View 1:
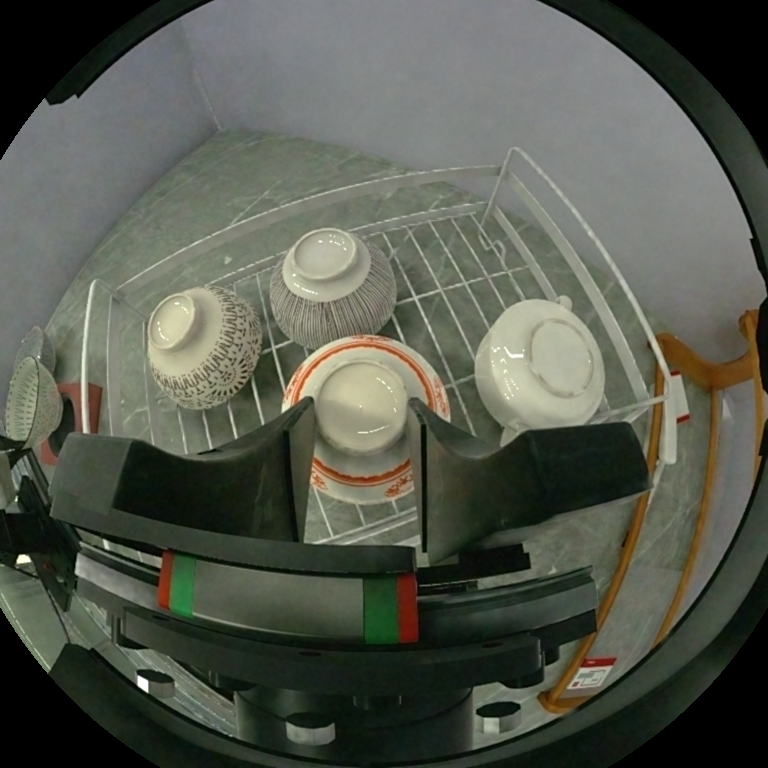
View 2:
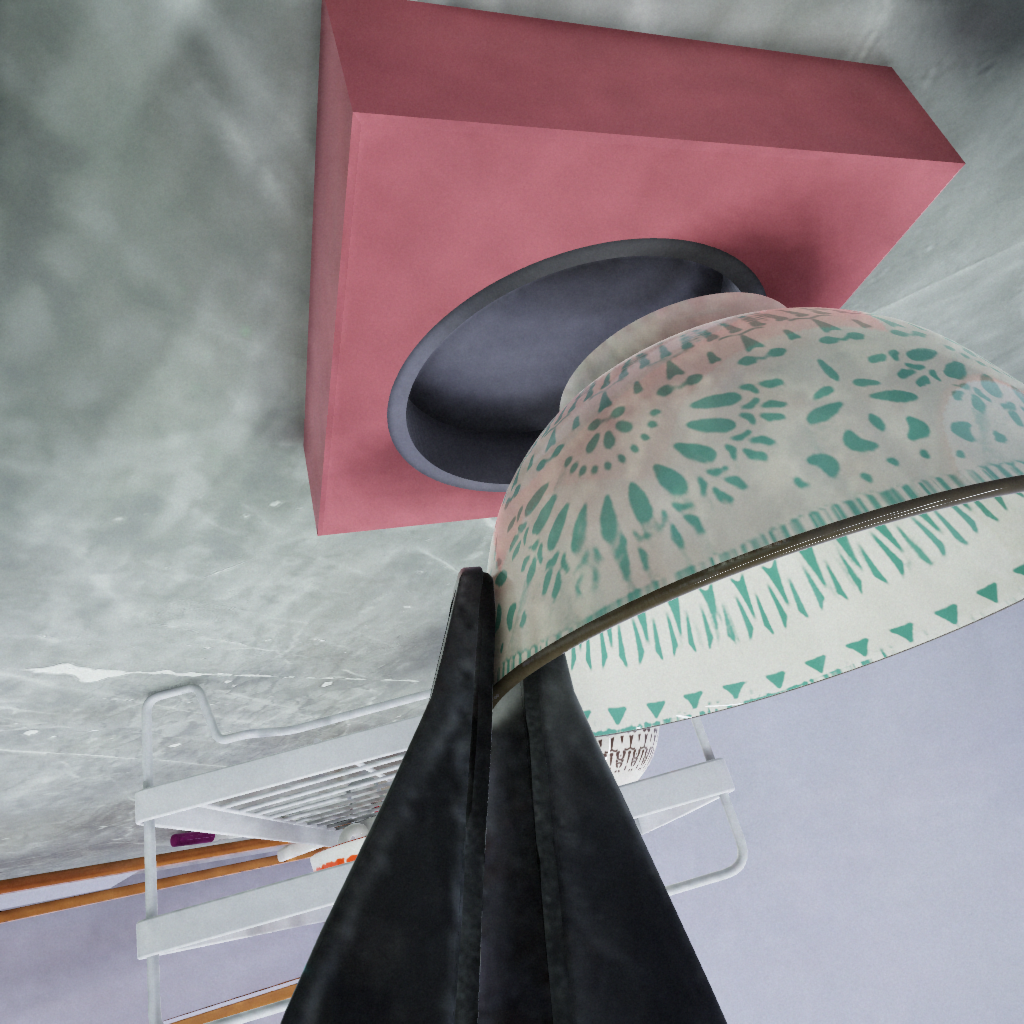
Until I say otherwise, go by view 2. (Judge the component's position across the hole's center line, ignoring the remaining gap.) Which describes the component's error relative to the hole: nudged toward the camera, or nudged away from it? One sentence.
It's nudged toward the camera.

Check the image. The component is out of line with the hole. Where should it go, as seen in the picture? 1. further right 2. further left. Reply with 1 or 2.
2

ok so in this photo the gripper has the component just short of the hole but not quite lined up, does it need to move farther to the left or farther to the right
farther to the left

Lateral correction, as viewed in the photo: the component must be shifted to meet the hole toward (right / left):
Left
